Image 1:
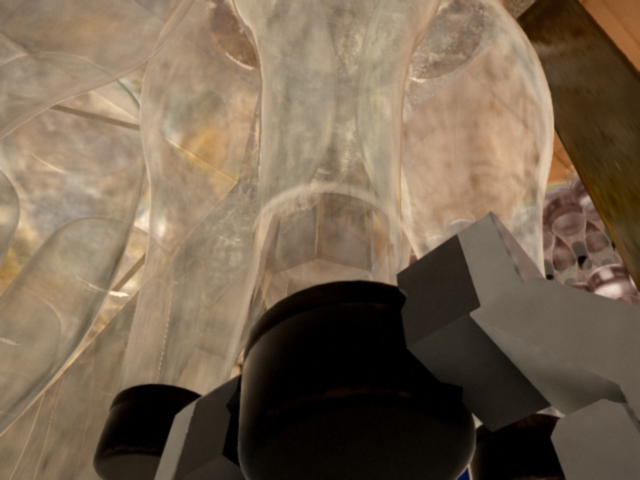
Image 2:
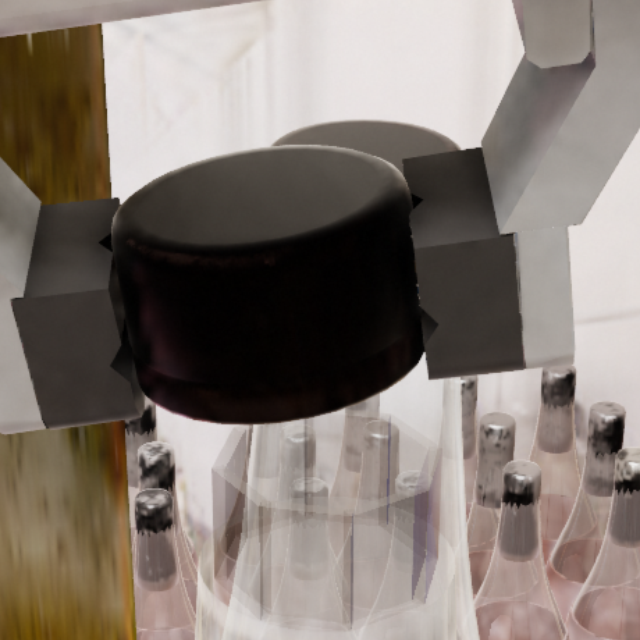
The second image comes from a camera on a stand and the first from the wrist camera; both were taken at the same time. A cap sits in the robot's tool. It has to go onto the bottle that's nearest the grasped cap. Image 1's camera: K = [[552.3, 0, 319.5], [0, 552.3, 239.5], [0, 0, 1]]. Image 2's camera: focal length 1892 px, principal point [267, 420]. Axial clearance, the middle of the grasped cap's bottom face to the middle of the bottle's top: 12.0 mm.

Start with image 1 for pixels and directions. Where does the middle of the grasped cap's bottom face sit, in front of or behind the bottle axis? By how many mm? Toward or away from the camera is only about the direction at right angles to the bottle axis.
in front, 3 mm

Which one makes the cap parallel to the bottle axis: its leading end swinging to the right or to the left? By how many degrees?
right, 5.4°

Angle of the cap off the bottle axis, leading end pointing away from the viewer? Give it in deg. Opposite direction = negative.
+5.1

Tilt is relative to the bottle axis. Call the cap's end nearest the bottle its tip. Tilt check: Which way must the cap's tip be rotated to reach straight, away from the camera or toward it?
The tip must be rotated 5.1° toward the camera.
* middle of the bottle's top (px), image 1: [324, 304]
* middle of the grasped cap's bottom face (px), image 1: [345, 353]
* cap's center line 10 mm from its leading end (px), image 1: [352, 412]
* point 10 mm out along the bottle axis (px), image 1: [322, 354]
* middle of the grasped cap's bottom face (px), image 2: [281, 355]
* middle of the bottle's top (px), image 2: [328, 457]
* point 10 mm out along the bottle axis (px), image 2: [328, 372]
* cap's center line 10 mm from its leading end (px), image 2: [268, 265]
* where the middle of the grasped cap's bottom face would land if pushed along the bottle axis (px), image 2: [282, 458]
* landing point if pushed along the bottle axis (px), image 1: [346, 292]
